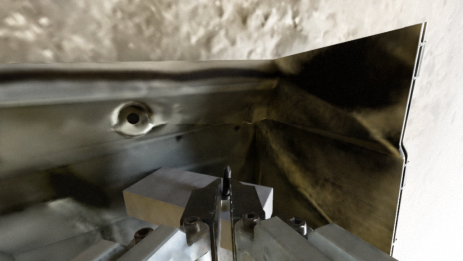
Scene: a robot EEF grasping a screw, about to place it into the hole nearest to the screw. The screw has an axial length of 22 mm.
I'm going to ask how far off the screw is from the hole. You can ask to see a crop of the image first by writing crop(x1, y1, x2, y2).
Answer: crop(190, 140, 290, 240)
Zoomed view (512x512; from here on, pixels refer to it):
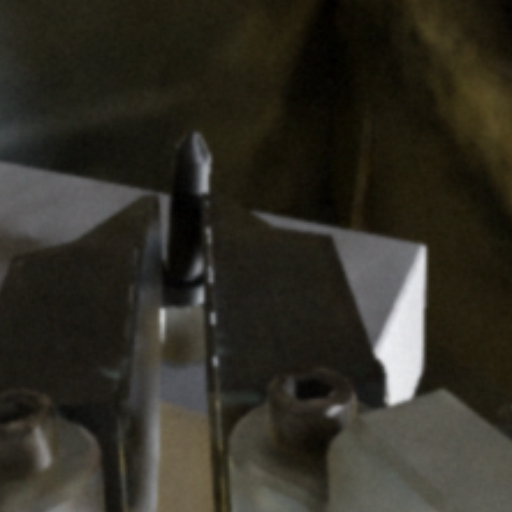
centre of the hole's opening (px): (184, 332)
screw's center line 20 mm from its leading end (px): (192, 146)
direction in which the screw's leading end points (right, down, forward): [-0.07, 0.96, 0.28]
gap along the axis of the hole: 1.2 mm
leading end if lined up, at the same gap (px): (184, 324)
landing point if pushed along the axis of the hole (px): (182, 299)
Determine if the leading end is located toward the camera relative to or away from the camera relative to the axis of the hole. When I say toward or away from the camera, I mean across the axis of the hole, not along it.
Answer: away
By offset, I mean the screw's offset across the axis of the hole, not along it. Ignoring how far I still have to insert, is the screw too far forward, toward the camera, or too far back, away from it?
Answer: It's too far back.
